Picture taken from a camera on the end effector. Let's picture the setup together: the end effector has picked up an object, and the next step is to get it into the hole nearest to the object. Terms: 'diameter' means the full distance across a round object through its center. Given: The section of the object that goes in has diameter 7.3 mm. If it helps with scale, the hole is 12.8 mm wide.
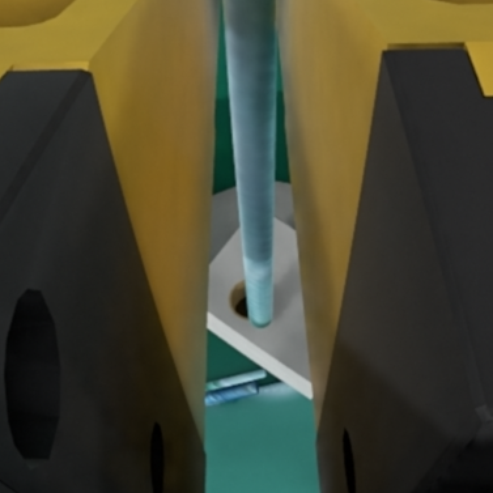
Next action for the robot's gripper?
Tilt the object's back end 4° toward the bottom of the picture, pivoting on its leading end. Move the object 3.5 mm to the left and 6.9 mm toward the top of the picture. Then guide it straight in.
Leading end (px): (260, 317)
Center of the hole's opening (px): (250, 299)
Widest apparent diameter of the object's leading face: 23 px
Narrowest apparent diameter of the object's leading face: 21 px
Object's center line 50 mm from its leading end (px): (258, 262)
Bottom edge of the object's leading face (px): (260, 328)
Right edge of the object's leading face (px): (272, 317)
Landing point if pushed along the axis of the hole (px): (260, 319)
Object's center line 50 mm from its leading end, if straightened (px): (257, 276)
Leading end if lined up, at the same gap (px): (250, 296)
